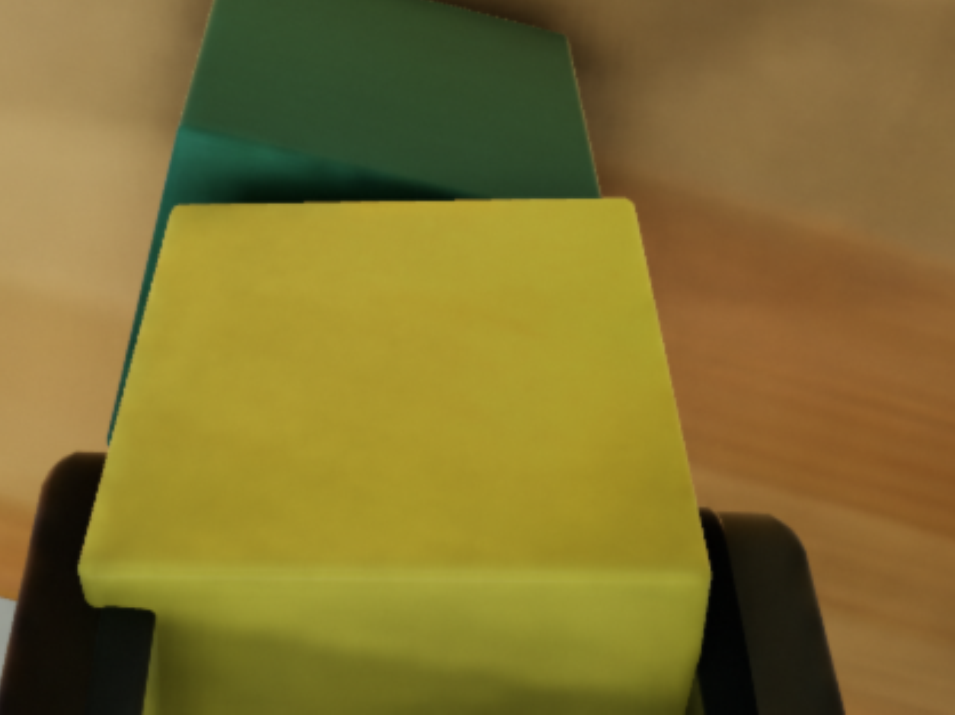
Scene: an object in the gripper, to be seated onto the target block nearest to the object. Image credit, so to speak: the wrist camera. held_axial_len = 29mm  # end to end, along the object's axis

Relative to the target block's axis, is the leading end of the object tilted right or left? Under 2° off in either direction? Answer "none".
none
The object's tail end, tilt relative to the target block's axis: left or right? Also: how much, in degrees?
1° left
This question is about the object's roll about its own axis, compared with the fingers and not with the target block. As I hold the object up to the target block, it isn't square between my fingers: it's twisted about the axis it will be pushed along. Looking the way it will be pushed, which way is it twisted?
Counterclockwise
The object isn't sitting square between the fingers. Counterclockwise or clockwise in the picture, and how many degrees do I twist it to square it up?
Clockwise, 6°
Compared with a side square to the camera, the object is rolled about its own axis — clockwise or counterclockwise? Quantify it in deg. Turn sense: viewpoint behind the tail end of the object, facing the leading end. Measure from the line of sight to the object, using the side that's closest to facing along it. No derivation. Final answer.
3° counterclockwise
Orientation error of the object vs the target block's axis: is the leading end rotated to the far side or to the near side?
Near side
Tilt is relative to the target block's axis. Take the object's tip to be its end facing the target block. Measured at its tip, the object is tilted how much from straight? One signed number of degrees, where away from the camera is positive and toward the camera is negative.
-2°
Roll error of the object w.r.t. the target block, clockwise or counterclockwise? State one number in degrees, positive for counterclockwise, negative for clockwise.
18
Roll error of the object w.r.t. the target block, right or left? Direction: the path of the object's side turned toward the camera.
Left
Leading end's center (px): (405, 368)
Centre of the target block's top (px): (341, 349)
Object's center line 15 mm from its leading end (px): (402, 540)
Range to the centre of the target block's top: 9.8 cm
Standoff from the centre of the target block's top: 2.3 mm
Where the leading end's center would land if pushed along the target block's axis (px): (405, 346)
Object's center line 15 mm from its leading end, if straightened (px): (405, 534)
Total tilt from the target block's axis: 2°
